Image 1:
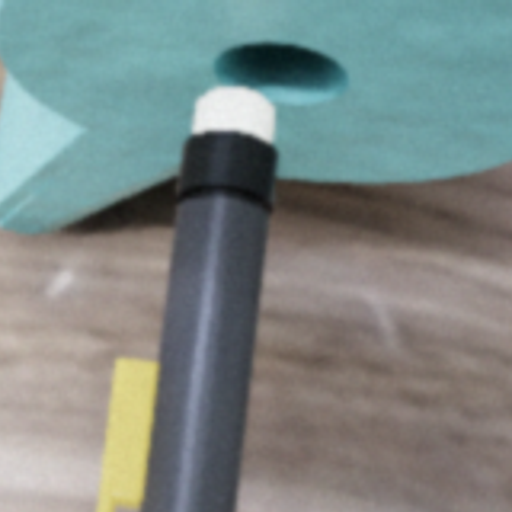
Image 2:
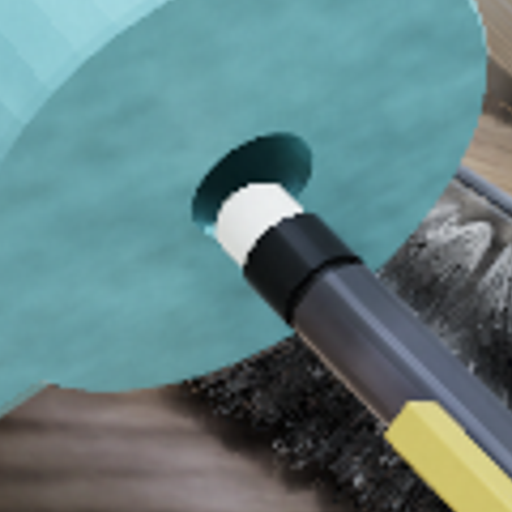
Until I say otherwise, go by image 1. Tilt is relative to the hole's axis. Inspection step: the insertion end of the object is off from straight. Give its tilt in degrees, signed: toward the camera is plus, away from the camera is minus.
-3.4°
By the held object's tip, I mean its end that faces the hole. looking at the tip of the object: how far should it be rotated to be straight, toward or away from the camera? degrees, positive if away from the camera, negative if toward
-3.4°
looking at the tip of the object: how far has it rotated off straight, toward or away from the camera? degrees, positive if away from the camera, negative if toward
+3.4°
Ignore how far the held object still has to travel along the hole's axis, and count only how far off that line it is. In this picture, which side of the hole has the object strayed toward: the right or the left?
It has strayed toward the left.
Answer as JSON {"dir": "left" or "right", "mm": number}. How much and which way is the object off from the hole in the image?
{"dir": "left", "mm": 3}
